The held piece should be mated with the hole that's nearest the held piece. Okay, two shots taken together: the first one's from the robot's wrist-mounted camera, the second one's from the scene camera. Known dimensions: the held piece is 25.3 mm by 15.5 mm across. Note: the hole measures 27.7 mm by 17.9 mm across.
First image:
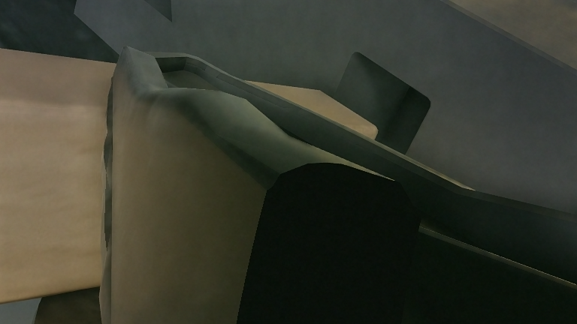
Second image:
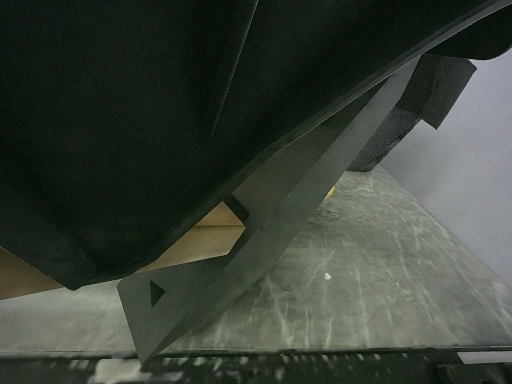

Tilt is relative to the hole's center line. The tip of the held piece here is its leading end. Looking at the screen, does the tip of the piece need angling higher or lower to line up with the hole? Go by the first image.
Higher

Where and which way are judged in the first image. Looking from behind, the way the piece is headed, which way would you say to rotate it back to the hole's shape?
Clockwise.

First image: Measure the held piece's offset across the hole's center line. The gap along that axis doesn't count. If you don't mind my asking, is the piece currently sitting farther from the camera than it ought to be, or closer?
farther

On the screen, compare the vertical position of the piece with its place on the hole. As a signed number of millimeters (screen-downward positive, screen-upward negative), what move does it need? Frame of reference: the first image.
-3.6 mm

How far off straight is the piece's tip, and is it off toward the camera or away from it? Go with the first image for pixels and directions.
2°, away from the camera
